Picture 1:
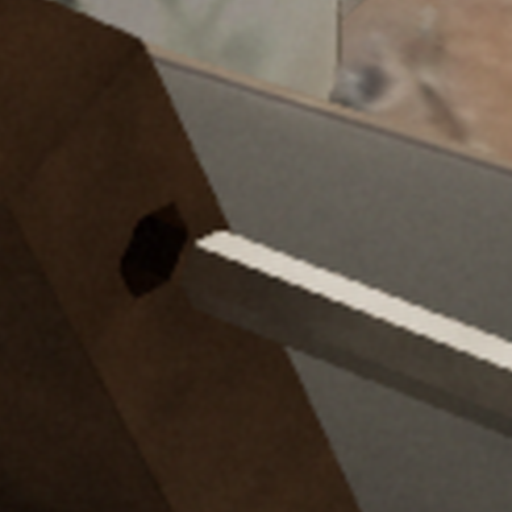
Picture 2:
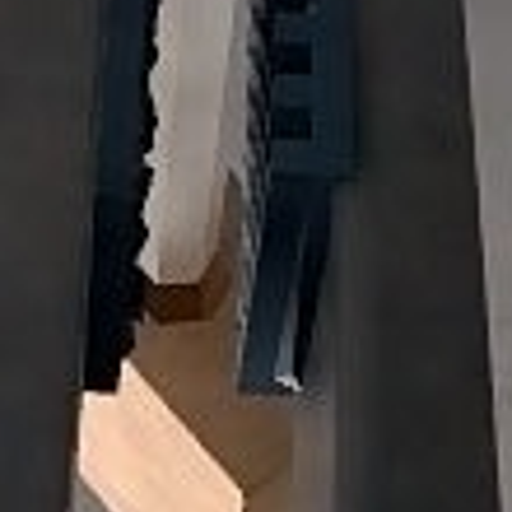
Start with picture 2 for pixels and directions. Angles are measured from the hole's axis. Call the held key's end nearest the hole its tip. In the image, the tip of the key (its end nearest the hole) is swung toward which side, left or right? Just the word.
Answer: left

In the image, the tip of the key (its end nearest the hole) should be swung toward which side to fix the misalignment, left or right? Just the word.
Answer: right

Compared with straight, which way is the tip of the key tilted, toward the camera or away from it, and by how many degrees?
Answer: Away from the camera, 4°

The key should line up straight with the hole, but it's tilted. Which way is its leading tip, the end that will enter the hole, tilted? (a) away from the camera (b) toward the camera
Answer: a
